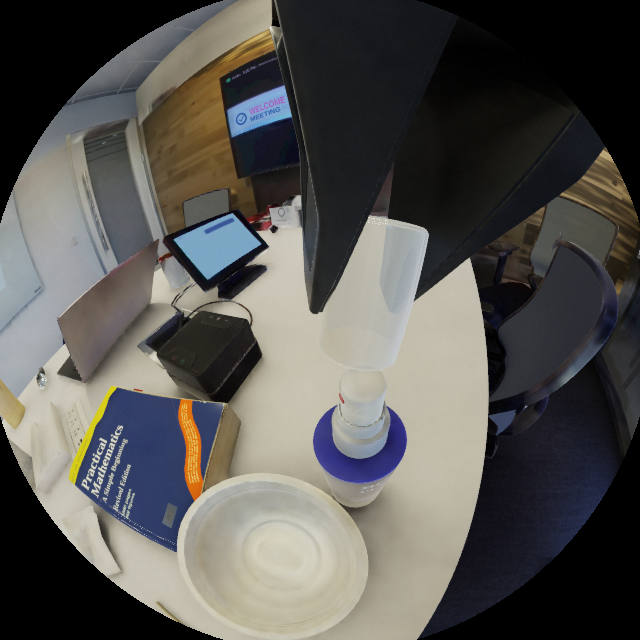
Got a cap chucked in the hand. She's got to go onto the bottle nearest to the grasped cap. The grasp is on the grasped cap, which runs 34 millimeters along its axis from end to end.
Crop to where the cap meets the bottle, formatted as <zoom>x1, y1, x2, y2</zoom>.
<zoom>230, 140, 600, 510</zoom>
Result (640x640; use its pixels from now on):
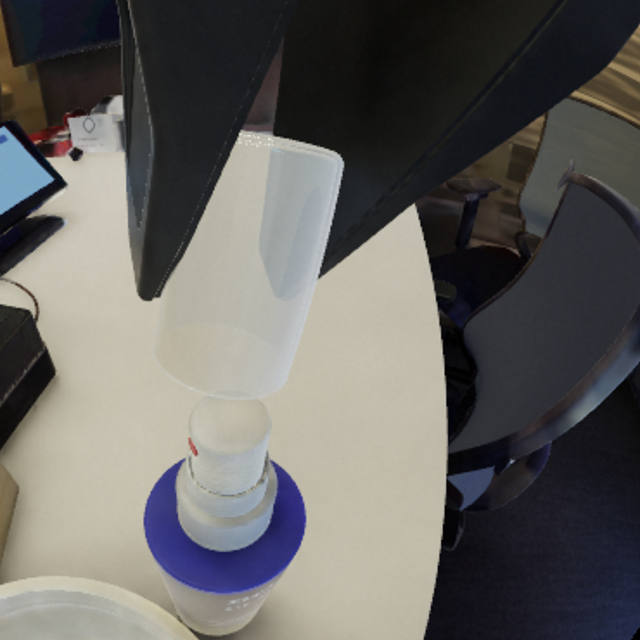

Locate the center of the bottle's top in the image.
[229, 419]

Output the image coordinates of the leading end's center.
[221, 356]

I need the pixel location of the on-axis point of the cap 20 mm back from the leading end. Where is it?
[247, 235]

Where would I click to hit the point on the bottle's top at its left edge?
[188, 418]

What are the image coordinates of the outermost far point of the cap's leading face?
[219, 325]

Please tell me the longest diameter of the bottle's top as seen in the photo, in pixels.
83

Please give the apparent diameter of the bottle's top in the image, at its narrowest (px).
66

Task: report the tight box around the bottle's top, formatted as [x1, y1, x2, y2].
[188, 388, 271, 455]

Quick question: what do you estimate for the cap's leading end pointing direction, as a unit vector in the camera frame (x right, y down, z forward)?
[-0.12, 0.89, 0.43]

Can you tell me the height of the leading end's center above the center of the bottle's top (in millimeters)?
22.6

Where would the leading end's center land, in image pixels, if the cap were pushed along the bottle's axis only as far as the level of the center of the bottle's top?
[220, 436]

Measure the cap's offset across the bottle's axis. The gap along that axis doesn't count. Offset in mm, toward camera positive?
4.4 mm

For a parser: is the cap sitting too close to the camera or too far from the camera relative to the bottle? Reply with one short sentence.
It is too close to the camera.

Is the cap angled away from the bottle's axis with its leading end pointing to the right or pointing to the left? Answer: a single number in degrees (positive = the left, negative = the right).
+11

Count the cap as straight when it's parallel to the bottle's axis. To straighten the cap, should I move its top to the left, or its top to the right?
Top to the left

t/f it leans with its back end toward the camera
false

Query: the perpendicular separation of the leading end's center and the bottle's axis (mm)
4.7
